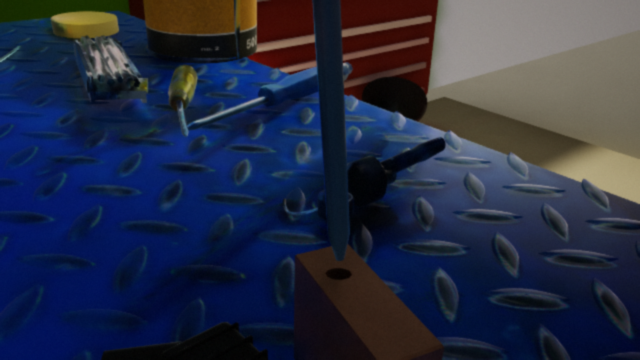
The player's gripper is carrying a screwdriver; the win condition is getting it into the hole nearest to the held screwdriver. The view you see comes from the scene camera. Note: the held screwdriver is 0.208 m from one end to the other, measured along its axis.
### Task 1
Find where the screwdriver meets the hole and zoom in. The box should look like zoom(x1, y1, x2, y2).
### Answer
zoom(290, 170, 420, 300)
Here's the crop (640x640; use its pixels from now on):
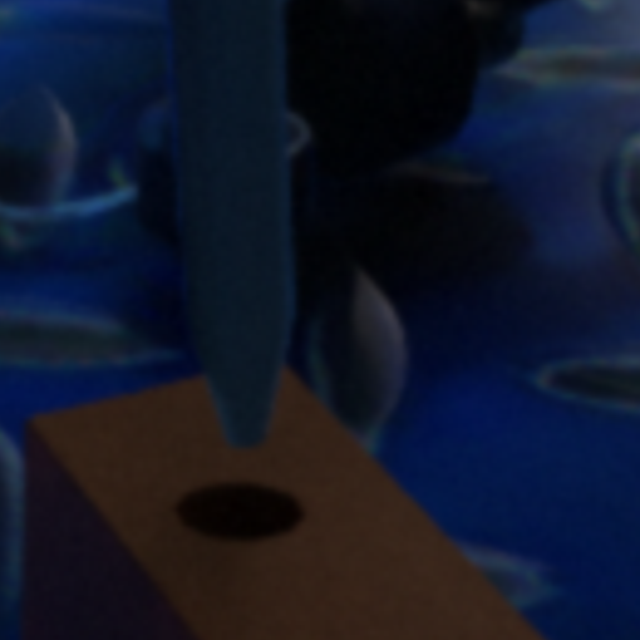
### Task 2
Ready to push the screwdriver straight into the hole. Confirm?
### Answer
Not yet. Swing the screwdriver's upper end 6° right and 4° away from the camera, pivoting on its bottom. Then slide it straight in.
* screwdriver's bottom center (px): x=247, y=439
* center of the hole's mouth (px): x=239, y=511
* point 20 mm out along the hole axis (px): x=255, y=208
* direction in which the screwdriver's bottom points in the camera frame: [0.08, 0.86, 0.51]
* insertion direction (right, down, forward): [-0.03, 0.89, 0.45]
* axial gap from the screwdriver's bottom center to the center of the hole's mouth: 5 mm
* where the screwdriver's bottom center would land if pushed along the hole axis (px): x=243, y=511
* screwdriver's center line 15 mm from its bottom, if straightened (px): x=259, y=209
